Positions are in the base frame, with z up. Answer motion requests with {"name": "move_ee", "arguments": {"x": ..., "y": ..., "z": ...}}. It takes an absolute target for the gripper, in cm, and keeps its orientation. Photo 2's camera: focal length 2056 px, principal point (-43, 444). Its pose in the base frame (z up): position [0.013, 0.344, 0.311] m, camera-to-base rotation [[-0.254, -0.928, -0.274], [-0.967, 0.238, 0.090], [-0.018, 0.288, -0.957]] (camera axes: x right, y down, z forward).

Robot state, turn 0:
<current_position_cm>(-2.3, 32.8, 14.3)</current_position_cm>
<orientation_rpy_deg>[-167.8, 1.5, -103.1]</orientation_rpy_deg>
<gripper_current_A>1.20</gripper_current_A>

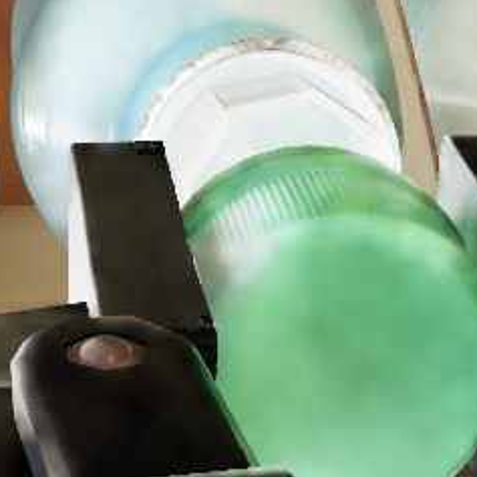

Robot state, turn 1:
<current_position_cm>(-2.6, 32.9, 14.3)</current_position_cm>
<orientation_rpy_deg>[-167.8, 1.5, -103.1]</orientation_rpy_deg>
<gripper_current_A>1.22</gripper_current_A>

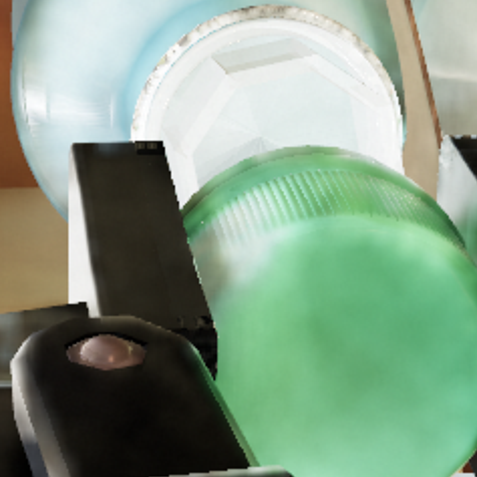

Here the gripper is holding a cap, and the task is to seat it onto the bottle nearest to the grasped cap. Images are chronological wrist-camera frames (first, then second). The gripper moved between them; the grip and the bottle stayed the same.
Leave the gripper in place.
{"name": "move_ee", "arguments": {"x": -2.6, "y": 32.9, "z": 14.3}}
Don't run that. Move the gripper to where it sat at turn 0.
{"name": "move_ee", "arguments": {"x": -2.3, "y": 32.8, "z": 14.3}}
